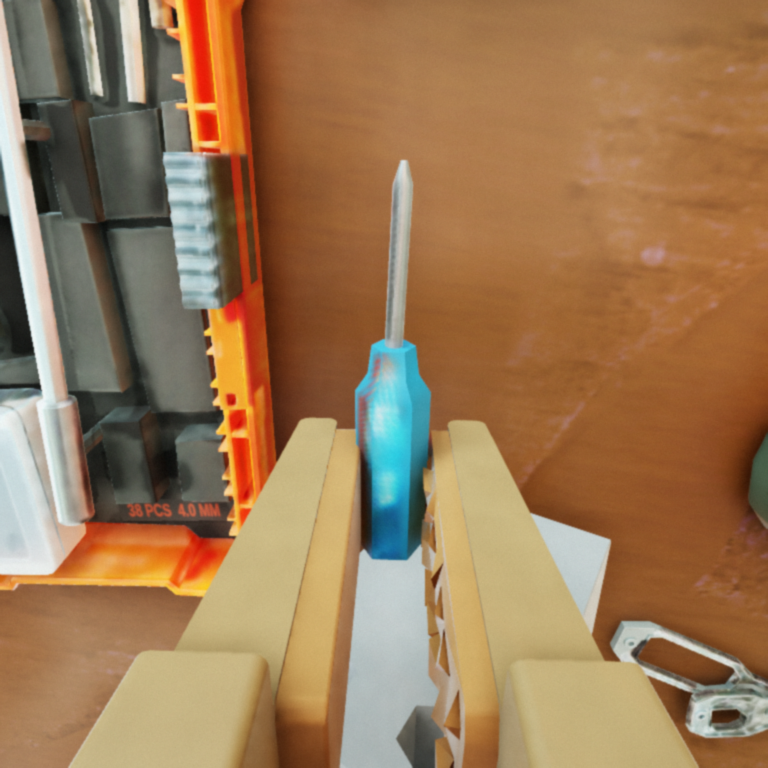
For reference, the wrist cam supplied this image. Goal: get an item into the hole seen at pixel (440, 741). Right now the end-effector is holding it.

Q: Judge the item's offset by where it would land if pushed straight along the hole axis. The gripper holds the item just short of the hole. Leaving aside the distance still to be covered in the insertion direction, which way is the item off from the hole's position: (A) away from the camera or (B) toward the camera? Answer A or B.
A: A

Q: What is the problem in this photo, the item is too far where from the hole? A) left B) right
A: A

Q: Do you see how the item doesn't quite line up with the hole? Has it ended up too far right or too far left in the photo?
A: It's ended up too far left.

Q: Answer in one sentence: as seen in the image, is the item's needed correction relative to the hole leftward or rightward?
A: Its needed correction is rightward.
